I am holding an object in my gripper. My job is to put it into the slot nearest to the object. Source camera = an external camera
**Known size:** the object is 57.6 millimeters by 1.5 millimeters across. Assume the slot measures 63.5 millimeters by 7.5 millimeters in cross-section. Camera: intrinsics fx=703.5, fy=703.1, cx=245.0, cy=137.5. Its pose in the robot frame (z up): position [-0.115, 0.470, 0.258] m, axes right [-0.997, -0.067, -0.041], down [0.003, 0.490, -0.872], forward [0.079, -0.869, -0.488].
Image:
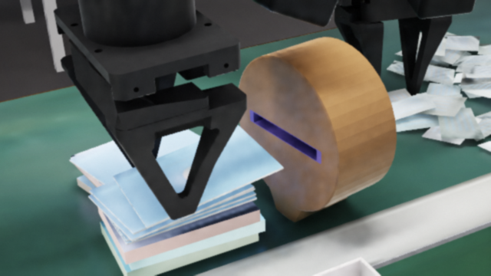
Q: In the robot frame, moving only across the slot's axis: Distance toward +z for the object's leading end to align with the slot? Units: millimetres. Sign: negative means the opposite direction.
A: 0.6
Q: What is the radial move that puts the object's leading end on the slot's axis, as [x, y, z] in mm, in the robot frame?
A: [0.2, -0.3, 0.6]
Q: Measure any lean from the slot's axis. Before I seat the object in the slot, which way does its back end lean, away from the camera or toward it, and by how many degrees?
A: Away from the camera, by 11 degrees.
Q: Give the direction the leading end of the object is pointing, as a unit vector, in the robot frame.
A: [-0.85, -0.51, 0.12]
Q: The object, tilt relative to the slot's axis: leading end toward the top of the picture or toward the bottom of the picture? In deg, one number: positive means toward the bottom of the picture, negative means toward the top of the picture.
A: -1
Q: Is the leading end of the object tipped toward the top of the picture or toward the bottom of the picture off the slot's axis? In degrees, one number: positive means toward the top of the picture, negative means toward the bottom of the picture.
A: 1
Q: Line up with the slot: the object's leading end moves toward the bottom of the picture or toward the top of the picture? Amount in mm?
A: Up, 0.7 mm
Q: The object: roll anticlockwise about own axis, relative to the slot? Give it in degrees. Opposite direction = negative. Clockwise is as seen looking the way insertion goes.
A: -1
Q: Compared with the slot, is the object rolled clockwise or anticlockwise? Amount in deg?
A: Clockwise, 1 deg
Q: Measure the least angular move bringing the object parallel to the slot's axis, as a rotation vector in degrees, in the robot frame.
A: [4, -6, 8]
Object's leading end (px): (260, 145)
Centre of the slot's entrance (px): (283, 135)
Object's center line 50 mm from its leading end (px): (185, 176)
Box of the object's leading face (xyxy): [238, 125, 283, 168]
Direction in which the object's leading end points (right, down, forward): [0.88, -0.36, 0.32]
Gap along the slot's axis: 18.4 mm
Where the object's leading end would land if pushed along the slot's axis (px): (283, 136)
